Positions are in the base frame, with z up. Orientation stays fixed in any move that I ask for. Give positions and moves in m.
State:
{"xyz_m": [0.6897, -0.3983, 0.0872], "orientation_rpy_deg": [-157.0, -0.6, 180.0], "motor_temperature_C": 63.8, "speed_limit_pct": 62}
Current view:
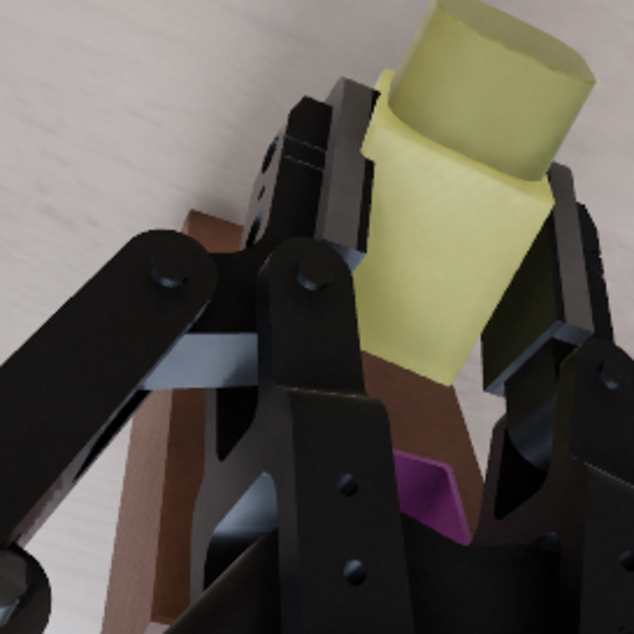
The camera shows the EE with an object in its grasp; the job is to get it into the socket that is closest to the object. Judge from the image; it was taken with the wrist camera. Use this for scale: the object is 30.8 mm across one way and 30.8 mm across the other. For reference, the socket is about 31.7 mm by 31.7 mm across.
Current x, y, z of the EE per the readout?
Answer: [0.6897, -0.3983, 0.0872]
